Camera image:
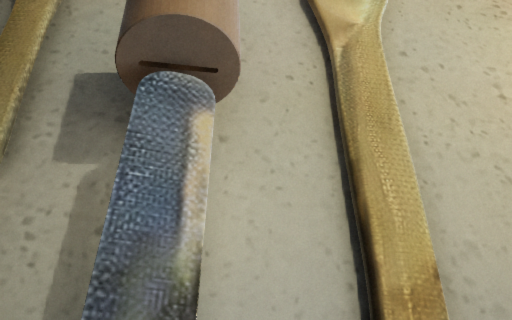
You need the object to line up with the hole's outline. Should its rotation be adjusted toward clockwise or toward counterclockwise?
It should be adjusted toward counterclockwise.

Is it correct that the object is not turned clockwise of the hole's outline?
No

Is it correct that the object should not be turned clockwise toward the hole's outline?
Yes

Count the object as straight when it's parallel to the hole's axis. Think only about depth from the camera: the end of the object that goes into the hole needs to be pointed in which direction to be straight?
Away from the camera

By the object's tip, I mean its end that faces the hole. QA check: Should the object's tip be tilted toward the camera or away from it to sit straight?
The tip should be tilted 3° away from the camera.
